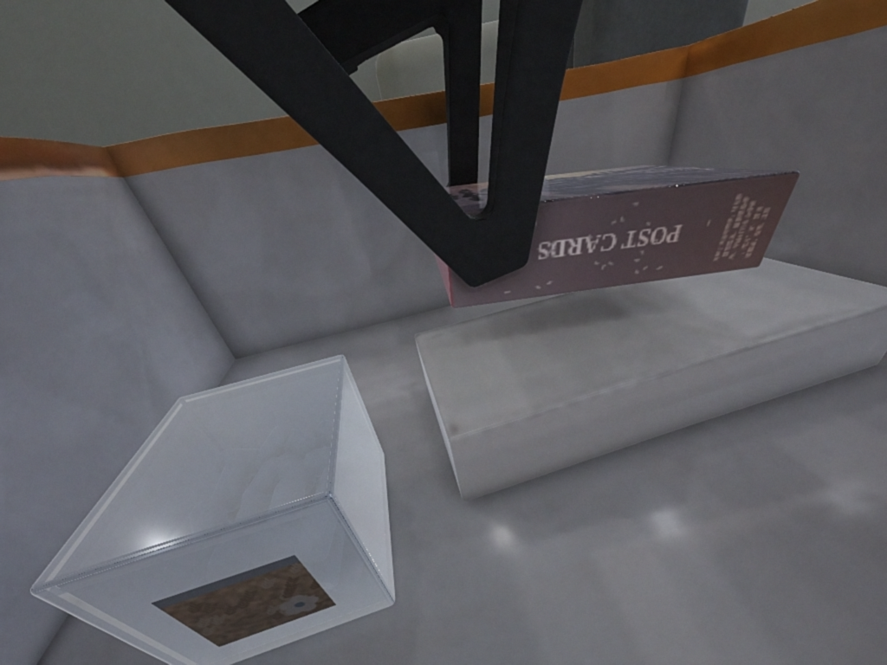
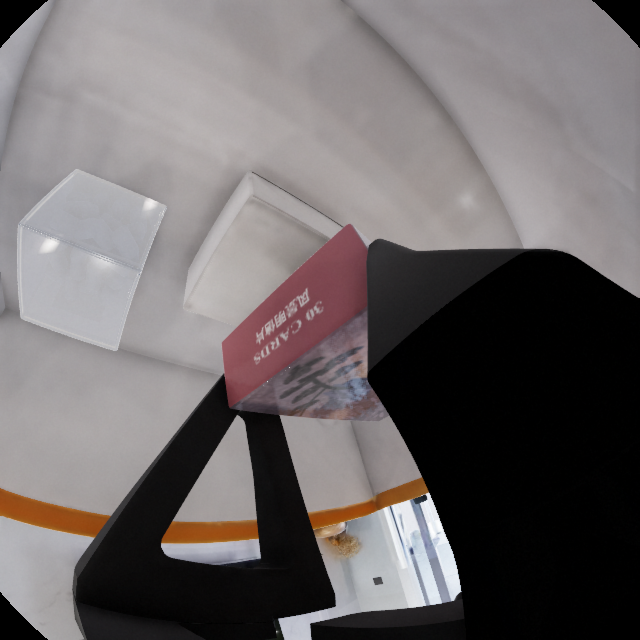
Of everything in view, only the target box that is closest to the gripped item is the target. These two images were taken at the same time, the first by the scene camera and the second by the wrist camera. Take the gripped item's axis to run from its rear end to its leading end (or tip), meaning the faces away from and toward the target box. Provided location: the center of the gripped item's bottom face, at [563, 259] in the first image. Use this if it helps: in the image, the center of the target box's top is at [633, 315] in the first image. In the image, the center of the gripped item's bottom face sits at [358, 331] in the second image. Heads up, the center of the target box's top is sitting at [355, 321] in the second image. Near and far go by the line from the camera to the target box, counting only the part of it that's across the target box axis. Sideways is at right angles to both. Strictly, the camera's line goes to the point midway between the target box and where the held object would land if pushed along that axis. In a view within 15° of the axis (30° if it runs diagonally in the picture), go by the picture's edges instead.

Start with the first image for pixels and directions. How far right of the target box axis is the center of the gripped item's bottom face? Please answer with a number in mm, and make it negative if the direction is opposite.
-22.5
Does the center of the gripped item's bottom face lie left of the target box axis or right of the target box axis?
Left
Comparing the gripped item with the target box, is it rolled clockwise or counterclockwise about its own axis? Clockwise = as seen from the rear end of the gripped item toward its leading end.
Clockwise
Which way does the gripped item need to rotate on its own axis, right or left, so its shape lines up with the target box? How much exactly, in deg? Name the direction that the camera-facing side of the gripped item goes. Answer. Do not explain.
7° right
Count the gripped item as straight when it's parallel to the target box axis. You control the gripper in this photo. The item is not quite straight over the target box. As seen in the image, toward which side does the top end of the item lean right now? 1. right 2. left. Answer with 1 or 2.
1
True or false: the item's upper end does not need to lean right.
true
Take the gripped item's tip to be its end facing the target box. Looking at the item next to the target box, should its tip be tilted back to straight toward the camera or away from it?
Its tip should be tilted back away from the camera.
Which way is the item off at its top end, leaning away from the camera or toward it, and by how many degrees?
Away from the camera, 2°
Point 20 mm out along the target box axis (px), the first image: [642, 259]
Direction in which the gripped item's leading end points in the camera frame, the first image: [0.09, 0.86, 0.51]
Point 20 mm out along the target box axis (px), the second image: [369, 355]
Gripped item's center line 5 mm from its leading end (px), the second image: [363, 342]
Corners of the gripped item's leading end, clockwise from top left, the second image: [219, 341], [348, 219], [451, 323], [361, 381]
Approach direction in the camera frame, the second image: [-0.23, -0.74, 0.63]
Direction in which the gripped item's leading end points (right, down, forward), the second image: [-0.27, -0.77, 0.58]
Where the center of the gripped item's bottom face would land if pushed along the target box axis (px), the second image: [342, 290]
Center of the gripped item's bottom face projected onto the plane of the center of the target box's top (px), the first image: [562, 316]
